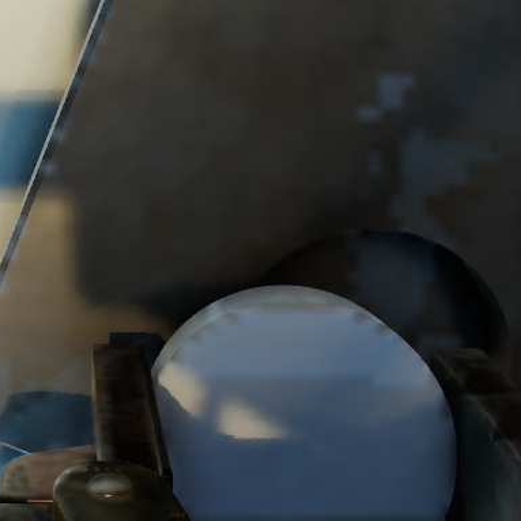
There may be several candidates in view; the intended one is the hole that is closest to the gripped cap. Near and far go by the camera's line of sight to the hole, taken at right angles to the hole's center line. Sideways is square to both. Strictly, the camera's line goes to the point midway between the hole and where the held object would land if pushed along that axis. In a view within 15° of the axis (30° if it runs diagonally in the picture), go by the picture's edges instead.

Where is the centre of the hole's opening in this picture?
[366, 367]
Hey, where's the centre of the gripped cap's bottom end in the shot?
[283, 427]
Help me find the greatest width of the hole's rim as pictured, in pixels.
290
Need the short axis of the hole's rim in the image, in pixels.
269
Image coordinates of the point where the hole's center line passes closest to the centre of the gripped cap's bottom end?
[380, 387]
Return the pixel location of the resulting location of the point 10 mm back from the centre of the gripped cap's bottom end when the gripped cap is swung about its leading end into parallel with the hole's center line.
[296, 455]
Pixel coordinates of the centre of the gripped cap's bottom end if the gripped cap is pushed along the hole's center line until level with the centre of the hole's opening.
[274, 405]
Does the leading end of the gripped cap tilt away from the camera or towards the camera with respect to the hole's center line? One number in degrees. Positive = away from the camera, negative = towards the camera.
9.5
